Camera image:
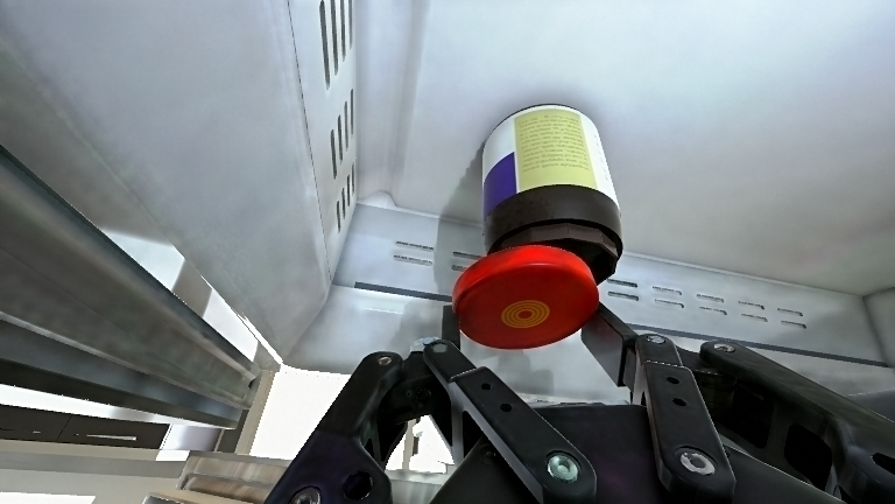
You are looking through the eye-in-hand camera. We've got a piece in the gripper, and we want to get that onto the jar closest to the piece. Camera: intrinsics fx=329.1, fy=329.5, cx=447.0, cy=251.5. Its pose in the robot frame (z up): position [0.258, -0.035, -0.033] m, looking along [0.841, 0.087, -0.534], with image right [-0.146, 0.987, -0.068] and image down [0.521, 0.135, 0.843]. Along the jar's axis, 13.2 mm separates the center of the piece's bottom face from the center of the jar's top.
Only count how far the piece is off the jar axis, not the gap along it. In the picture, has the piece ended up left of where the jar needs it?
Yes

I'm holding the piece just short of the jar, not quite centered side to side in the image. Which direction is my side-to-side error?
Leftward.

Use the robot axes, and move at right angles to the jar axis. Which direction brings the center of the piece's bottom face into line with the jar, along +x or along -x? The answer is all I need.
-x

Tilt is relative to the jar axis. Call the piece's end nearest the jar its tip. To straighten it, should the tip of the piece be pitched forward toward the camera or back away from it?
The tip should be pitched forward toward the camera.

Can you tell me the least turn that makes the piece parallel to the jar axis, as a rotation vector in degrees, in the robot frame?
[3, 14, 0]

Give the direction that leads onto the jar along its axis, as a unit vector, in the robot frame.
[0.00, 0.00, -1.00]

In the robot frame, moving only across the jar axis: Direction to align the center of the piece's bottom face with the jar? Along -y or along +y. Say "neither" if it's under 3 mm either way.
+y

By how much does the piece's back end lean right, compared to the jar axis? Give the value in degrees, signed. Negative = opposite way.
8

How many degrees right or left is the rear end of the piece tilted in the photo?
8° right.
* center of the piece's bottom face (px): (520, 294)
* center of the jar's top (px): (553, 272)
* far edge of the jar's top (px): (553, 297)
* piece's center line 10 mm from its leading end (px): (524, 312)
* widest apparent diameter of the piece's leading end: 142 px
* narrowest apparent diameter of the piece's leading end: 86 px
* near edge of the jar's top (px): (553, 238)
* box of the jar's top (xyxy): [494, 238, 617, 296]
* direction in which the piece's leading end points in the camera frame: [-0.02, -0.70, 0.72]
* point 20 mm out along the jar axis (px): (557, 310)
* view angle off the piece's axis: 53 deg
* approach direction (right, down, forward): [0.07, -0.84, 0.53]
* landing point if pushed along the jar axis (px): (519, 270)
